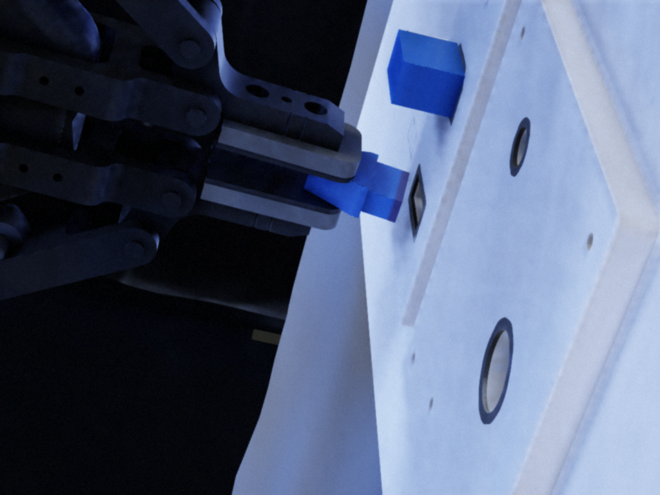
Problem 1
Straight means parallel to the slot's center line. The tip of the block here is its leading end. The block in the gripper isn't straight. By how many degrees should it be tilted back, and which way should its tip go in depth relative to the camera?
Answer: 8°, tip away from the camera

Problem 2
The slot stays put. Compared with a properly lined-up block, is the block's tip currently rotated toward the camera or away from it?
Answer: The tip is rotated 8° toward the camera.

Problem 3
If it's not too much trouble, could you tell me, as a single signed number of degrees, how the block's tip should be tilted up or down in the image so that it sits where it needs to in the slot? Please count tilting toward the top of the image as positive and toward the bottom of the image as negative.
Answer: +7°

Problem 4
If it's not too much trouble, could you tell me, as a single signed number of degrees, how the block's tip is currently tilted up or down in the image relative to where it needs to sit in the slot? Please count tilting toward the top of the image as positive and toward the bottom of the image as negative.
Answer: -7°

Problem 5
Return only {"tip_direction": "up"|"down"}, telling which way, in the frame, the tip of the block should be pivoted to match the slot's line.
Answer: {"tip_direction": "up"}

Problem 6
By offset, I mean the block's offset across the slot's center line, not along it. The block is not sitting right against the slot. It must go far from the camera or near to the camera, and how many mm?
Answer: Far from the camera, by 3.0 mm.

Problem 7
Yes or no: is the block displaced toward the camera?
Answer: Yes

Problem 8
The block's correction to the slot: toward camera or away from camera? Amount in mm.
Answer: Away from camera, 3.0 mm.
